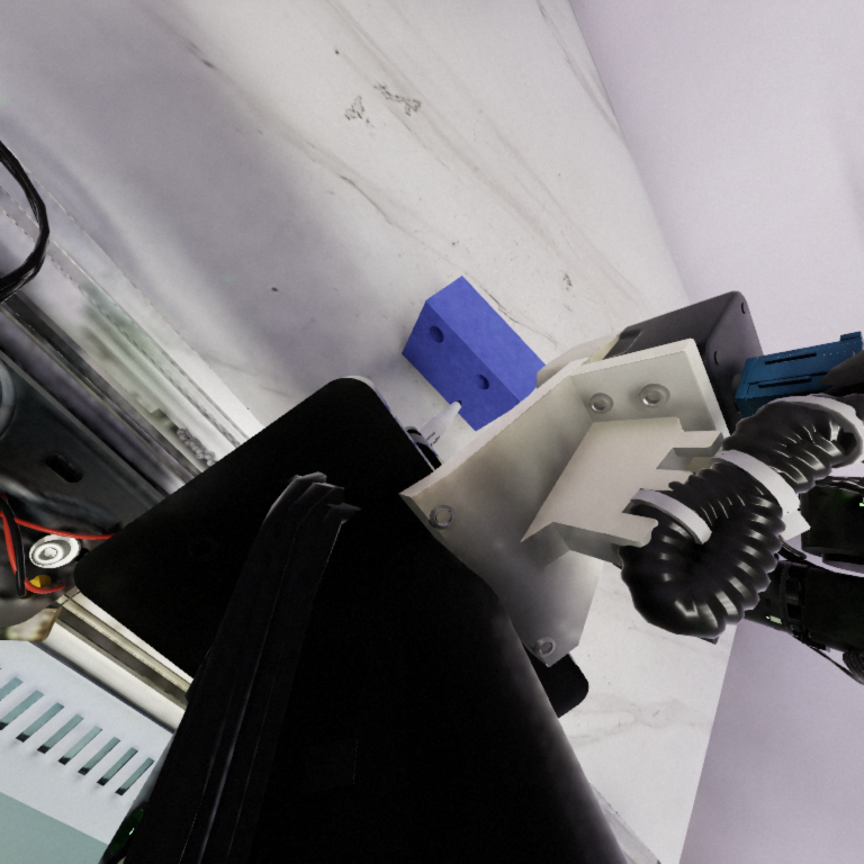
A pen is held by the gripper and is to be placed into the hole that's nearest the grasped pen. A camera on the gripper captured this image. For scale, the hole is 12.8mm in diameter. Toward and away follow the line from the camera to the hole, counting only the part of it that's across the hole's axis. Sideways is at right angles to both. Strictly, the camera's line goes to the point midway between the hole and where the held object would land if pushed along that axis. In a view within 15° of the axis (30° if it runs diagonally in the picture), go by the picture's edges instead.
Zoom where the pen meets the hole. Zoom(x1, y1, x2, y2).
zoom(400, 350, 520, 470)
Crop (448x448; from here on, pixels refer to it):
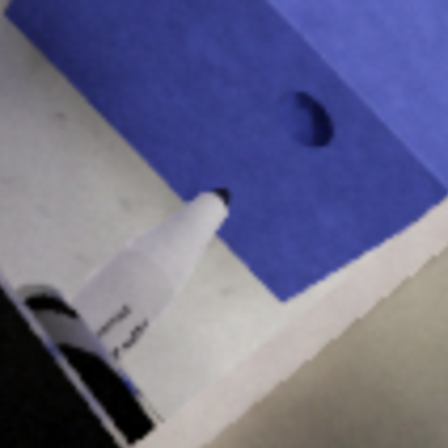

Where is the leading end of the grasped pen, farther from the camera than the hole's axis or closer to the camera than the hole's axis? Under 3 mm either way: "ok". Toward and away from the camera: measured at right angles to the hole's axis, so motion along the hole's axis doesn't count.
ok

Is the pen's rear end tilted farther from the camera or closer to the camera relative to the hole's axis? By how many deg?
closer, 7°

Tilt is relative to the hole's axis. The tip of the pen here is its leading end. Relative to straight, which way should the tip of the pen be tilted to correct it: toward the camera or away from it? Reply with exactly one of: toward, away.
toward

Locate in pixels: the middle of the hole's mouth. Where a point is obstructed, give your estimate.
(303, 119)

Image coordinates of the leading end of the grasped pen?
(228, 190)

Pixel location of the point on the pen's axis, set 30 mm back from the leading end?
(131, 290)

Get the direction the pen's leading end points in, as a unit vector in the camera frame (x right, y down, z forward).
[0.58, -0.61, 0.54]

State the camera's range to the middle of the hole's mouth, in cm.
21.5 cm

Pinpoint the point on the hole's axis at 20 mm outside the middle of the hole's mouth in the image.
(239, 182)

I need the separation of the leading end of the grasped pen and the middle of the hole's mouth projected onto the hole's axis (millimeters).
21.4 mm

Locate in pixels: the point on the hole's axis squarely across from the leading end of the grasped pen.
(234, 186)

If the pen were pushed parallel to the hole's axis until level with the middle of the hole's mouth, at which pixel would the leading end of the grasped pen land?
(297, 123)

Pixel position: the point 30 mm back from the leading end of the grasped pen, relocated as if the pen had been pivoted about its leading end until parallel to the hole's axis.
(120, 294)
